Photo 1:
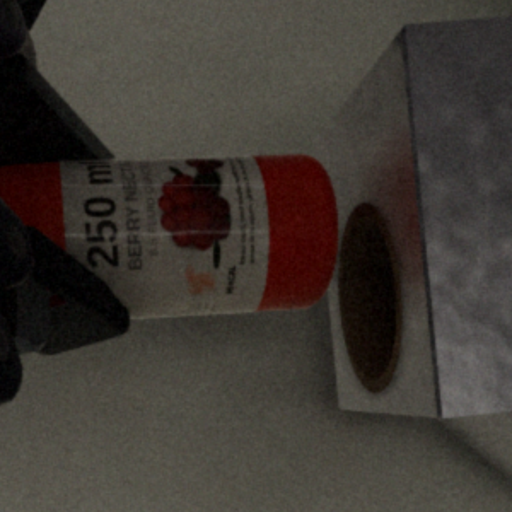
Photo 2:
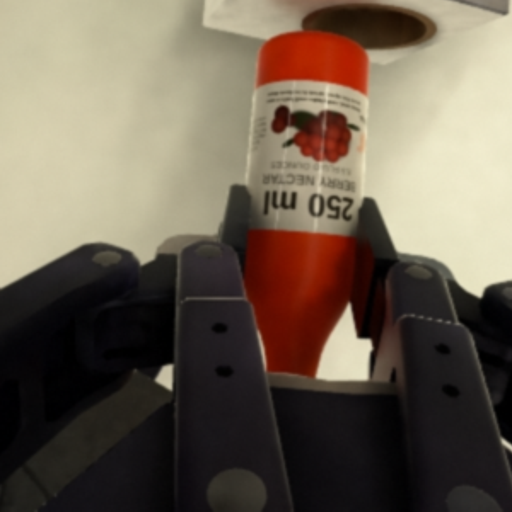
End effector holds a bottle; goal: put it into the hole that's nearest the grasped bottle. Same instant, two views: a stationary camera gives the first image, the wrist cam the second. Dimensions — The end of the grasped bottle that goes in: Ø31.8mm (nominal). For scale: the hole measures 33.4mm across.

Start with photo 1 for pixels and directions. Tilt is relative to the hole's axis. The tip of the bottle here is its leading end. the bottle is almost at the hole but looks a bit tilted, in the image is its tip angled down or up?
its tip is angled down.
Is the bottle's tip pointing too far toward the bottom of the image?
Yes
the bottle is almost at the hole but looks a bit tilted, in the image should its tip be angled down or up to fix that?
its tip should be angled up.
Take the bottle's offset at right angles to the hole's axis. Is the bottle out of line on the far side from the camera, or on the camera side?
On the far side from the camera, 5.1 mm.
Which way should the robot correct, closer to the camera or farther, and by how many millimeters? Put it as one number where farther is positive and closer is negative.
-5.1 mm
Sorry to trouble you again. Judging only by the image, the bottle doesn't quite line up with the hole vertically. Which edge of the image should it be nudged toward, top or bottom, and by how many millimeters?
Bottom, 14.8 mm
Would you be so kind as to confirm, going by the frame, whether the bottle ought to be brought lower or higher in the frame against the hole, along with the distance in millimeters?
Lower, 14.8 mm
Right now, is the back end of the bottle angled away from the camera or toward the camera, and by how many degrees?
Toward the camera, 5 degrees
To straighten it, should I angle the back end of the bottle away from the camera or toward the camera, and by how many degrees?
Away from the camera, 5 degrees
